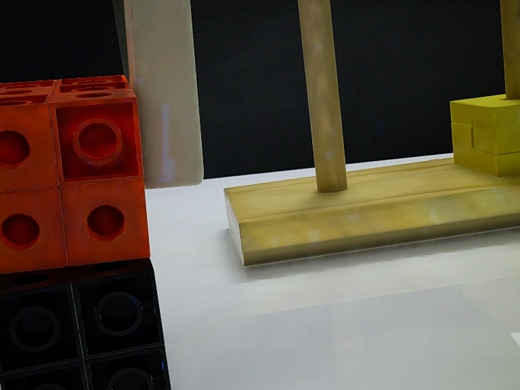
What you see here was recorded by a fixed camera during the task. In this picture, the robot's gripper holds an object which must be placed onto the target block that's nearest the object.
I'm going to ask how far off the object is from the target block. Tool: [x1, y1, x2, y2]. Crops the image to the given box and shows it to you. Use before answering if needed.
[0, 40, 300, 340]
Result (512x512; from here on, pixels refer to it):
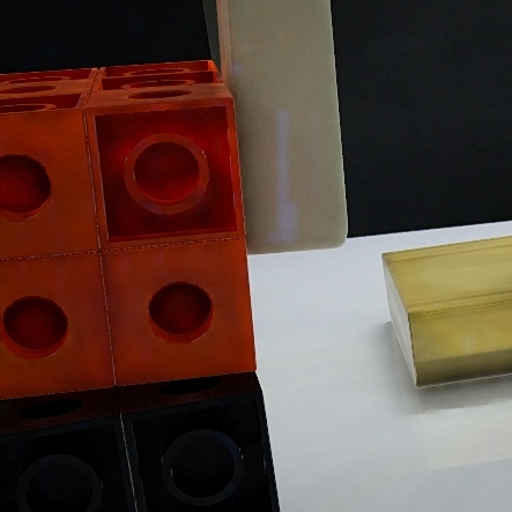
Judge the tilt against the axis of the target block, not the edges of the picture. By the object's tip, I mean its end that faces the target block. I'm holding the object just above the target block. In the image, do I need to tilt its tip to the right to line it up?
Yes
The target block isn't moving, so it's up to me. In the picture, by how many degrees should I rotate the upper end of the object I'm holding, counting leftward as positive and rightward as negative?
3°
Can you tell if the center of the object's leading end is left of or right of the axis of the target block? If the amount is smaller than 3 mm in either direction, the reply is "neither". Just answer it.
neither
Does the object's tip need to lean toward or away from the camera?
It needs to lean toward the camera.
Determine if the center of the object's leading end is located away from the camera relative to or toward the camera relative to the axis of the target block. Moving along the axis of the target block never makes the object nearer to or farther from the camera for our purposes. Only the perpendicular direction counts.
away
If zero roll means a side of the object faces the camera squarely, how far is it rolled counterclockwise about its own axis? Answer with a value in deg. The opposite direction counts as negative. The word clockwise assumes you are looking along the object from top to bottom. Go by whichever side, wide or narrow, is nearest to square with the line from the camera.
-3
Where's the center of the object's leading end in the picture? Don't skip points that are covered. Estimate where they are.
[119, 329]
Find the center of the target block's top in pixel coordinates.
[122, 365]
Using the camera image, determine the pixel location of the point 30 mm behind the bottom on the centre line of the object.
[98, 139]
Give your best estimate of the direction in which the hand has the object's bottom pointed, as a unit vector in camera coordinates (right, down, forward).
[0.05, 0.97, 0.25]
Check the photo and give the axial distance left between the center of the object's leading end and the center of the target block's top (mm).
5 mm
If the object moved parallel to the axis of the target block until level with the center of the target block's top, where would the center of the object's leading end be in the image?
[125, 360]
